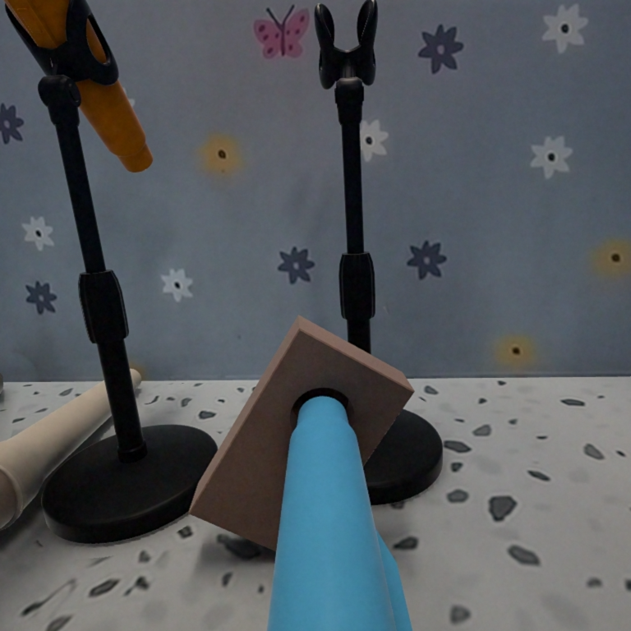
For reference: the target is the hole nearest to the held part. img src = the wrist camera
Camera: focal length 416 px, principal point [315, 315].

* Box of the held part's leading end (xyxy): [298, 394, 346, 435]
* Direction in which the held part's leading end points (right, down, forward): [-0.01, -0.34, 0.94]
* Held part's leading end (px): [322, 415]
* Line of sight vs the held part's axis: 34 degrees
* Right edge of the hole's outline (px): [354, 412]
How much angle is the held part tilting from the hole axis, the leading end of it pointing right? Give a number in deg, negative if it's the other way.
4
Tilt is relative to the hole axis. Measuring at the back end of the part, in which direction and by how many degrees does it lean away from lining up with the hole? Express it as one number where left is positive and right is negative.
+4°
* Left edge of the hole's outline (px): [290, 422]
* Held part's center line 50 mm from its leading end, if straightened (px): [332, 482]
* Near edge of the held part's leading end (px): [319, 394]
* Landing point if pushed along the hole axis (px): [322, 414]
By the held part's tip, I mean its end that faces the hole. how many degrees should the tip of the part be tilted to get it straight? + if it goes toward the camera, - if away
-5°
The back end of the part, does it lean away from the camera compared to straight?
Yes
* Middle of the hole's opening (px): [322, 417]
